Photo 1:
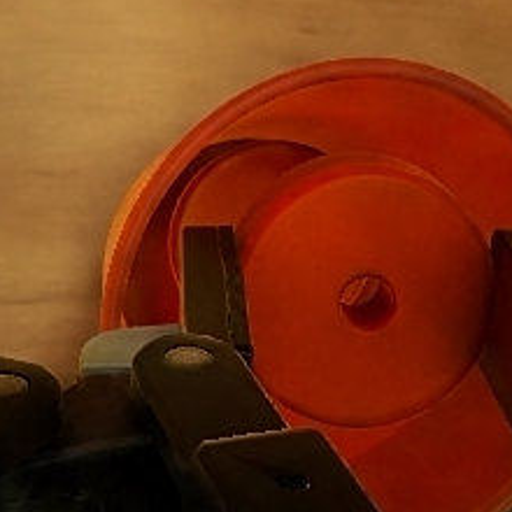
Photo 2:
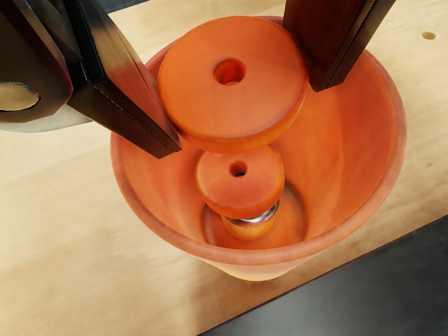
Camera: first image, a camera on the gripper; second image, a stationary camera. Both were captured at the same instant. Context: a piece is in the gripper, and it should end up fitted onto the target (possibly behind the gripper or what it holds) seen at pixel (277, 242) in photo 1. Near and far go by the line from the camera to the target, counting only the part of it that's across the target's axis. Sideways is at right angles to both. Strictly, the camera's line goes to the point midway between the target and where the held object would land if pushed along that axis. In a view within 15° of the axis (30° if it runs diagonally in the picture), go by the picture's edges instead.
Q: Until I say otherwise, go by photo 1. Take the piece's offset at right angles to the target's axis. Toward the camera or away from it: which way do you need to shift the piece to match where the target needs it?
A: Toward
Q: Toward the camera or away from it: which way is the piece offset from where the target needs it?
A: Away
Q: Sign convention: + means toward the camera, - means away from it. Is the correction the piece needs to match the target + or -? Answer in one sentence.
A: The correction is +.
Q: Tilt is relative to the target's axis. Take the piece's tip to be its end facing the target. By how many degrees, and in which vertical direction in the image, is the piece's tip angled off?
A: 8° up
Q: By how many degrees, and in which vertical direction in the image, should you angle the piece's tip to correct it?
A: 8° down
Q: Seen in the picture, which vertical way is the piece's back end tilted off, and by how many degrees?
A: Down, 8°
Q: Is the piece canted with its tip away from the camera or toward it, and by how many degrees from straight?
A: Tip away from the camera, 3°
